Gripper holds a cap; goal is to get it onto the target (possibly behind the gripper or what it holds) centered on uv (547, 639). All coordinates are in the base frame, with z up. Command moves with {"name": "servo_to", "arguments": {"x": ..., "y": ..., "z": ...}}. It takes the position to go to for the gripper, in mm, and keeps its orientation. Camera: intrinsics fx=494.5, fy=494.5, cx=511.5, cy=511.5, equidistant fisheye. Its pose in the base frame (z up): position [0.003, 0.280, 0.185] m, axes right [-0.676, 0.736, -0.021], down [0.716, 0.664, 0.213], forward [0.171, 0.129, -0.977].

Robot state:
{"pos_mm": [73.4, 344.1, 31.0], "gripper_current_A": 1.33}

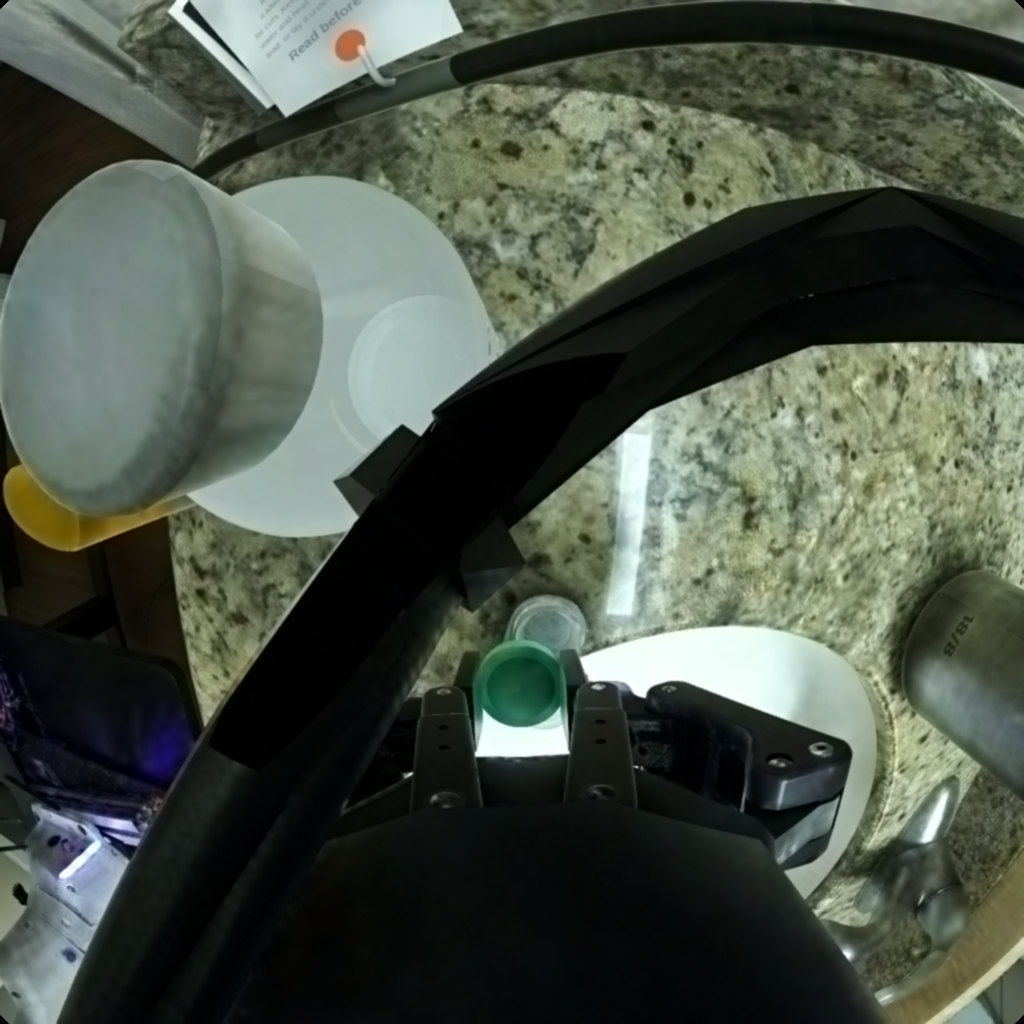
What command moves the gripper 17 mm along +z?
{"name": "servo_to", "arguments": {"x": 73.4, "y": 344.1, "z": 48.0}}
